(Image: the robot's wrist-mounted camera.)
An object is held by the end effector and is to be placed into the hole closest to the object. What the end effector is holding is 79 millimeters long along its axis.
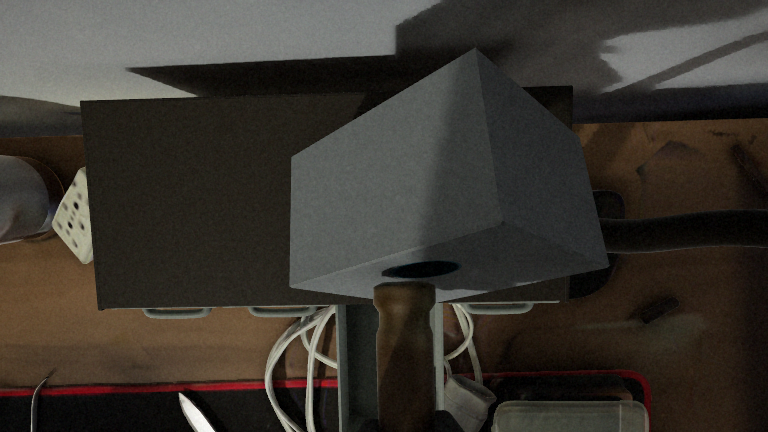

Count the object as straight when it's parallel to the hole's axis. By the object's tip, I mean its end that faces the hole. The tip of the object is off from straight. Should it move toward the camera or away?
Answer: away

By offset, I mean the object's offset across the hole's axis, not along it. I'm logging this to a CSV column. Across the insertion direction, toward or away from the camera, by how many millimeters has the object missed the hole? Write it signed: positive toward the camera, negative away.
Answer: 2.3

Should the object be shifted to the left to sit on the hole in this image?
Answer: No

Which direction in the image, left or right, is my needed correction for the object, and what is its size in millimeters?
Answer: Right, 5.3 mm

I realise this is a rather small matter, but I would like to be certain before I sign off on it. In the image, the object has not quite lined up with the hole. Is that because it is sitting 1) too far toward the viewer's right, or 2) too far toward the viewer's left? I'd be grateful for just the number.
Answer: 2
